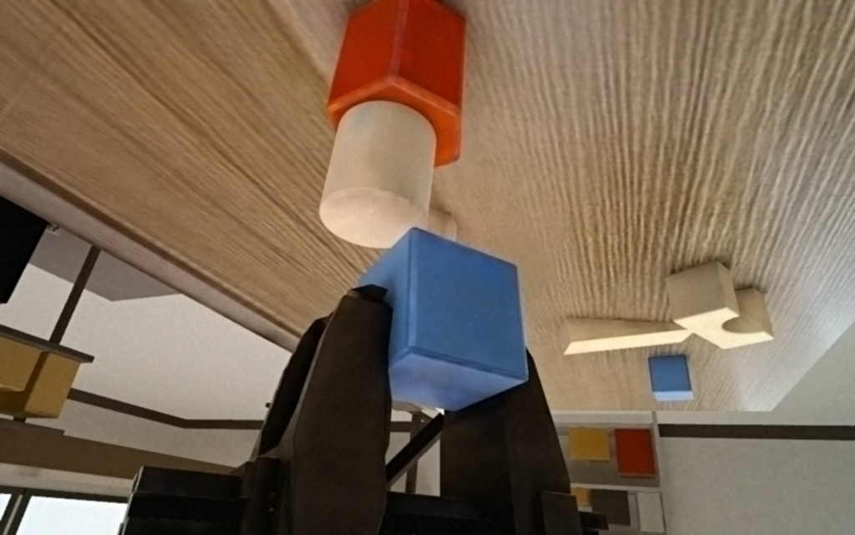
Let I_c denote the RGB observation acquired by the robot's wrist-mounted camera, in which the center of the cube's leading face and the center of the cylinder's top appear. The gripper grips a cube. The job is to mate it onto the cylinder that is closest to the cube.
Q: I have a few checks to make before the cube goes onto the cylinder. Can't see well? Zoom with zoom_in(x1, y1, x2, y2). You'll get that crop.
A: zoom_in(240, 120, 640, 520)
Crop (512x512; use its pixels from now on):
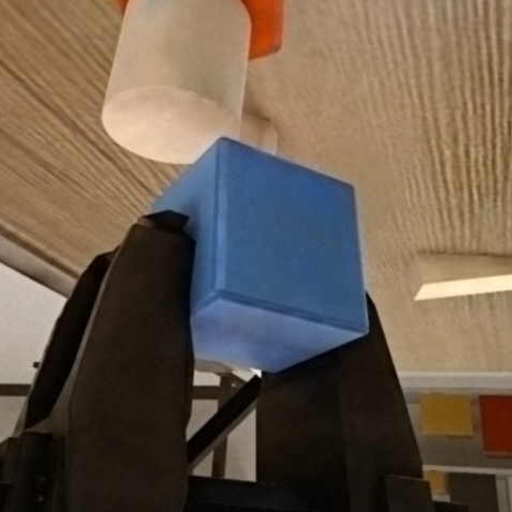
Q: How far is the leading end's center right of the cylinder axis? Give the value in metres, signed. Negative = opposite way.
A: 0.017
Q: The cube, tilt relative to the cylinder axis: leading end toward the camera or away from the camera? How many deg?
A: Away, 5°
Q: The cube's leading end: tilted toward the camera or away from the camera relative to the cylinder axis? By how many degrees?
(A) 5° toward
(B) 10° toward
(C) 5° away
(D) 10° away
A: C
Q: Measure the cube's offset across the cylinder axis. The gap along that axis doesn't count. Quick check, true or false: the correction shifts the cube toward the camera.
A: False
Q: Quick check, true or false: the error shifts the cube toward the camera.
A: True
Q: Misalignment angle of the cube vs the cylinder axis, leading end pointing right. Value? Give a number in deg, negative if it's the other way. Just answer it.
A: -4
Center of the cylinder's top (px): (170, 130)
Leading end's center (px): (250, 194)
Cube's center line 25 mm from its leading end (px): (250, 319)
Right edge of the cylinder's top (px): (239, 139)
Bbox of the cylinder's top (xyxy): [101, 89, 238, 165]
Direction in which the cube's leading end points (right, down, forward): [0.01, -0.85, 0.53]
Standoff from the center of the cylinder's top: 0.015 m
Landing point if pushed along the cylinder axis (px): (255, 127)
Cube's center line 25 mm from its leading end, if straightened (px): (240, 322)
